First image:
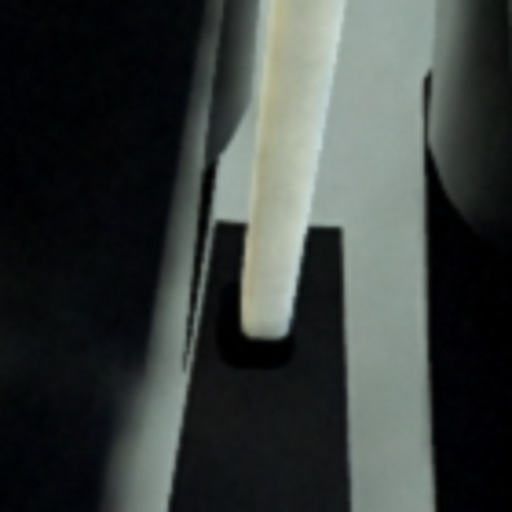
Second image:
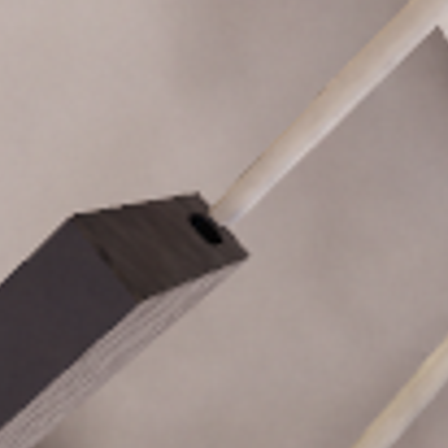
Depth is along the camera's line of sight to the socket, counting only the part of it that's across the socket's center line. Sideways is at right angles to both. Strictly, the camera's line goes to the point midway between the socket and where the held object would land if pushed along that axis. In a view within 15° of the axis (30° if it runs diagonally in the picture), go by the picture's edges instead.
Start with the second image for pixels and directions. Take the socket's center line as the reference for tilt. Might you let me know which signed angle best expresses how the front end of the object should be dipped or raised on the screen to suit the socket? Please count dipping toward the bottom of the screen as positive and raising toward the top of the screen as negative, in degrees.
-4°
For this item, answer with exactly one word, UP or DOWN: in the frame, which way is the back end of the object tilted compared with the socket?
UP
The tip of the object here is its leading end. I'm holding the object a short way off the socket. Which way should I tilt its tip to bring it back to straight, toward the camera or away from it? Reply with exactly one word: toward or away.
toward
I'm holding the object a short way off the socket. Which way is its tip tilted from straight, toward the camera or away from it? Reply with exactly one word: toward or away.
away
